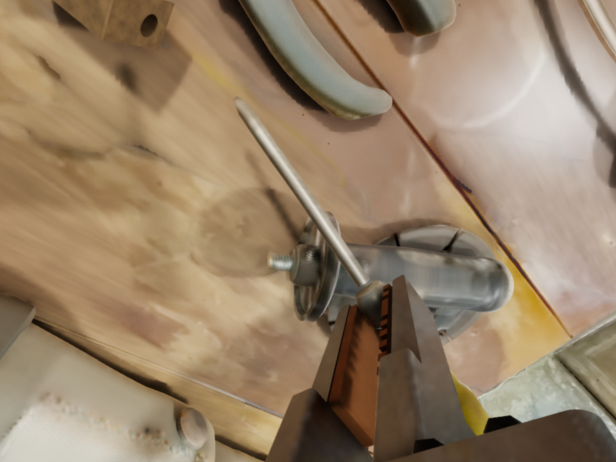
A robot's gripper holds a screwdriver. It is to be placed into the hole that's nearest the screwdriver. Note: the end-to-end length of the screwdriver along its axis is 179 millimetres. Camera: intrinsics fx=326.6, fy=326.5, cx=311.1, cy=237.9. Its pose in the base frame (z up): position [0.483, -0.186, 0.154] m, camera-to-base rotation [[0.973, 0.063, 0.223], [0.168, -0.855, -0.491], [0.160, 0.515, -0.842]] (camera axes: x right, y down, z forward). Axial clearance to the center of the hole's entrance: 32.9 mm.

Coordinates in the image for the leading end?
(235, 97)
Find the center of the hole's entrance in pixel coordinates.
(149, 25)
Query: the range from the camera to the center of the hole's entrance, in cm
12.8 cm
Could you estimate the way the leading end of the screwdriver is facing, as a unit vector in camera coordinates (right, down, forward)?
[-0.56, -0.83, 0.00]
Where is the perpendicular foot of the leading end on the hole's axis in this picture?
(233, 95)
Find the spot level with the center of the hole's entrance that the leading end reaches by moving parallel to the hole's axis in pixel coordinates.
(153, 29)
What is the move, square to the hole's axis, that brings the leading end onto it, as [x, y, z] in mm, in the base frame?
[-0.6, 0.7, 1.9]
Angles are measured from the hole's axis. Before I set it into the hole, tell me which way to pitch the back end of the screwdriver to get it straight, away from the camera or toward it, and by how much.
Away from the camera by 4°
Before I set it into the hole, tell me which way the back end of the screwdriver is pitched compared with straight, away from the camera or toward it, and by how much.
Toward the camera by 4°
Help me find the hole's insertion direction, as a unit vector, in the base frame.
[-0.80, 0.42, -0.43]
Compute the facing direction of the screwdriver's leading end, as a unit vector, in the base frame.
[-0.60, 0.62, -0.51]
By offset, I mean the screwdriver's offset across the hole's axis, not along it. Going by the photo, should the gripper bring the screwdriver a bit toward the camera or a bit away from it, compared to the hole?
A bit toward the camera, 2.1 mm.
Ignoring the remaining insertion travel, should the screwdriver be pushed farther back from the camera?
No.
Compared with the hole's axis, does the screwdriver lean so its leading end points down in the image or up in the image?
up
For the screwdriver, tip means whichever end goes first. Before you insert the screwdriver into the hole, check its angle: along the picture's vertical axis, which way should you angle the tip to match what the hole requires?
Down
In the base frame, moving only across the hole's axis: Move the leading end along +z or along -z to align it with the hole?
+z
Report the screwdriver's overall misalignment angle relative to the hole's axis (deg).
17°
